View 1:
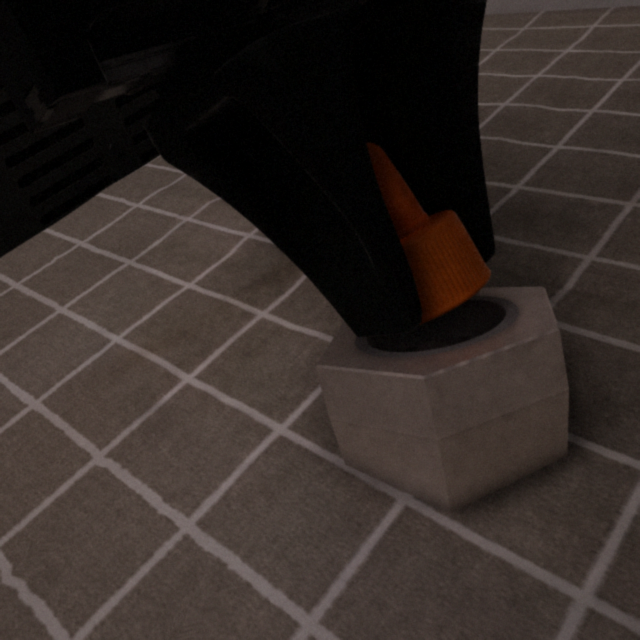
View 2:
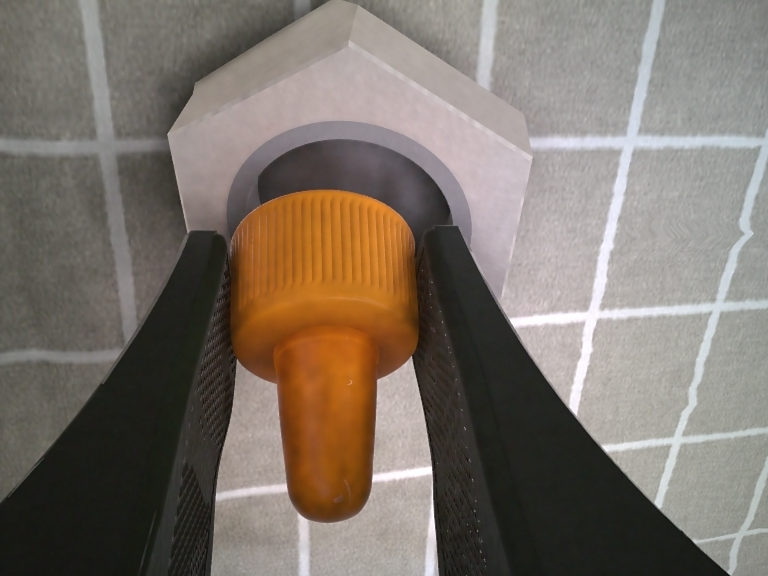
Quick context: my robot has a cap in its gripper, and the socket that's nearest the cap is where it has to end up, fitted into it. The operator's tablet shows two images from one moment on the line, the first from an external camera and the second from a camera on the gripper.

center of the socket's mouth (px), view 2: (348, 232)
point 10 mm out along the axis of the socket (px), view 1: (426, 289)
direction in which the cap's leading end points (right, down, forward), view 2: [-0.08, -0.81, 0.58]
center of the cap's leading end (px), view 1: (437, 299)
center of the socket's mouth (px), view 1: (434, 323)
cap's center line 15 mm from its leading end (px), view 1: (411, 251)
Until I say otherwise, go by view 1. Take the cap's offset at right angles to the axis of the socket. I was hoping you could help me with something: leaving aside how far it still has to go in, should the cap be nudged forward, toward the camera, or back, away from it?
forward
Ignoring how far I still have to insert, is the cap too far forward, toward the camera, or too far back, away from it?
It's too far back.
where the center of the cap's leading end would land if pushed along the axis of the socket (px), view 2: (327, 232)
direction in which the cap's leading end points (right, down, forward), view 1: [0.50, 0.85, 0.19]
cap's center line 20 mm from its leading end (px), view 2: (327, 351)
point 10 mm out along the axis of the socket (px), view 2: (342, 268)
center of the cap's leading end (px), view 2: (323, 251)
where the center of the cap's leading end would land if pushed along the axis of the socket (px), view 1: (441, 318)
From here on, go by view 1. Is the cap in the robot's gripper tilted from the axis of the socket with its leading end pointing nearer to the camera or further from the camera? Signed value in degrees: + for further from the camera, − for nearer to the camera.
-1
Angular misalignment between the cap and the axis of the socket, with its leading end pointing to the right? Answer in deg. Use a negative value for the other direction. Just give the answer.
15
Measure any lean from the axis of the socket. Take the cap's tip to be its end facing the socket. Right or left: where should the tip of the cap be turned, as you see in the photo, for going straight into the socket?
left
